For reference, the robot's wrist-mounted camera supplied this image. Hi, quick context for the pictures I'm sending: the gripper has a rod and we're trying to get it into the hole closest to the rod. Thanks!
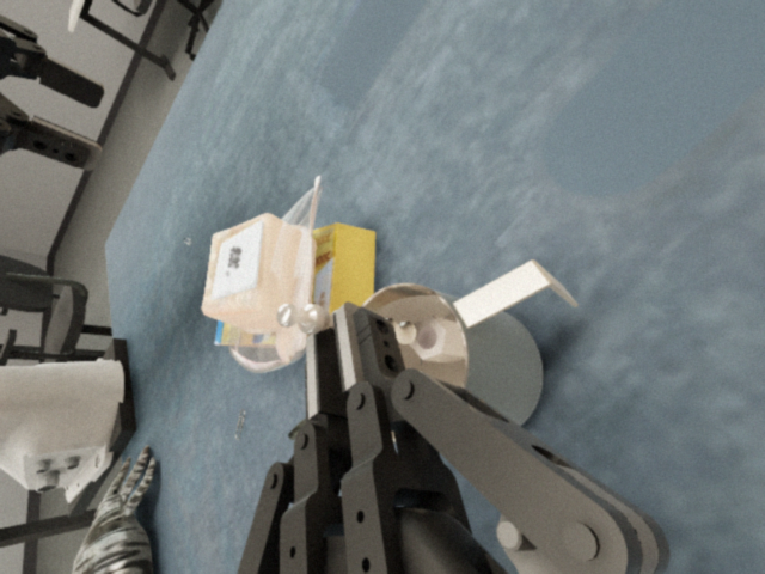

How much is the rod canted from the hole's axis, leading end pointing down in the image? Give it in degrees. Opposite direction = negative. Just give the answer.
-1.4
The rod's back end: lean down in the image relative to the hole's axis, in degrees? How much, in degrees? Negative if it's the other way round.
1.4
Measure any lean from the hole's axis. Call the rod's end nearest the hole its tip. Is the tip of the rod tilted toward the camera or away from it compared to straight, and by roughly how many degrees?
Away from the camera, 1.7°
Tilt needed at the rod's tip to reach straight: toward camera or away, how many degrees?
Toward, 1.7°
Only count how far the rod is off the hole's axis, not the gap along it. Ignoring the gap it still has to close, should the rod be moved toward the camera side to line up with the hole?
Yes
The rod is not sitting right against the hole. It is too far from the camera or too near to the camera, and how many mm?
Too far from the camera, by 4.1 mm.
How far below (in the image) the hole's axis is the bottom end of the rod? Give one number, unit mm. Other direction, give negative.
-0.4
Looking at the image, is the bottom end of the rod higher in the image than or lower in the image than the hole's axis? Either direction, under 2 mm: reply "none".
none
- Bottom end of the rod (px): (407, 333)
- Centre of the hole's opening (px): (427, 337)
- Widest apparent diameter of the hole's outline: 23 px
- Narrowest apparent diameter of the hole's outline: 19 px
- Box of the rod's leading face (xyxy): [398, 322, 417, 344]
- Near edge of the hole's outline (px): (437, 339)
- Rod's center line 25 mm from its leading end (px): (378, 328)
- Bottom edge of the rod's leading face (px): (405, 344)
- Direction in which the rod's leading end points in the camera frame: [0.61, 0.18, 0.77]
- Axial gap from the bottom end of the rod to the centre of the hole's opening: 12.9 mm
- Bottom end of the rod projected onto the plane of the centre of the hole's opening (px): (421, 335)
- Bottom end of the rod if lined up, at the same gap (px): (413, 335)
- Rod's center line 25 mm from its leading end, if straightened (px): (377, 327)
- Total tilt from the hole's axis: 2.2 degrees
